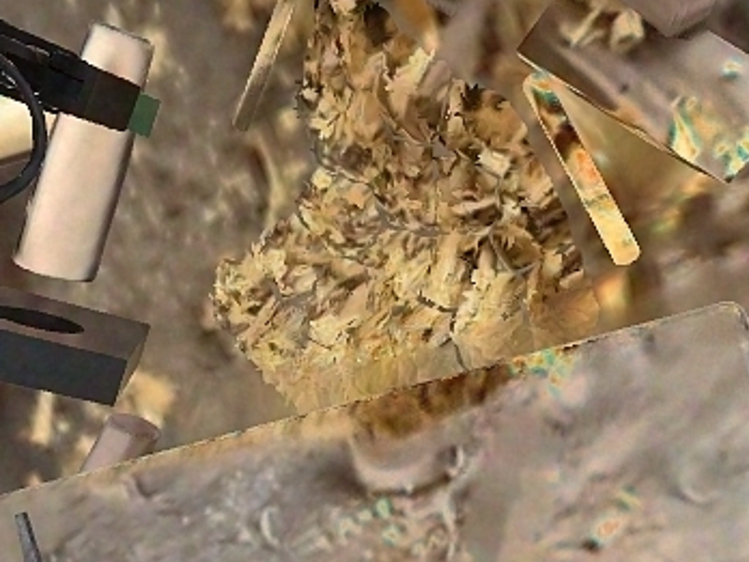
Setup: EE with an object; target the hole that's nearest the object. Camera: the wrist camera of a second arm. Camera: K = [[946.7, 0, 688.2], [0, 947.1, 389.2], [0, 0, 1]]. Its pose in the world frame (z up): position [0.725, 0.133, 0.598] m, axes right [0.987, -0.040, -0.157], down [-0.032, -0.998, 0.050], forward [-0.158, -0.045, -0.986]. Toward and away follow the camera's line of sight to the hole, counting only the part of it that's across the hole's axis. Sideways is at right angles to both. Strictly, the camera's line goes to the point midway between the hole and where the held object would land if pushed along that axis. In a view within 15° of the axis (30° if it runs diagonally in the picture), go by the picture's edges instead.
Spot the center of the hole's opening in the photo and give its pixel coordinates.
[38, 319]

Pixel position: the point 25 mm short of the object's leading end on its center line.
[65, 231]

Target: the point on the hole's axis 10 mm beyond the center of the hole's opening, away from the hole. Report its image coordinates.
[43, 304]

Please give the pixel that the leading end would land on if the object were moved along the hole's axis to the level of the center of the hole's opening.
[39, 320]

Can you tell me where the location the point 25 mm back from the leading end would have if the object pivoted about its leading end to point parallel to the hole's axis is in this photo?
[65, 231]

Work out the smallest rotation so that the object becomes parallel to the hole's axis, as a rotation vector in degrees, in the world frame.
[-2, 1, 2]

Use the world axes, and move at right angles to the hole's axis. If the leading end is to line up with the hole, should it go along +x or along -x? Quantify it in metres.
0.0003 m -x

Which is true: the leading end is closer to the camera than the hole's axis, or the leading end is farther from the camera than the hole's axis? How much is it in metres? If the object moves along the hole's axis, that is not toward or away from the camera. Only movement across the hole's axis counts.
Unclear from this view: probably between 0.0120 m closer and 0.0130 m farther. I'd look again from closer, or from another side.

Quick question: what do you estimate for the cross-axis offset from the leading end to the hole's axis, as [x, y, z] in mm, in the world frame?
[-0.3, 0.1, 0.6]
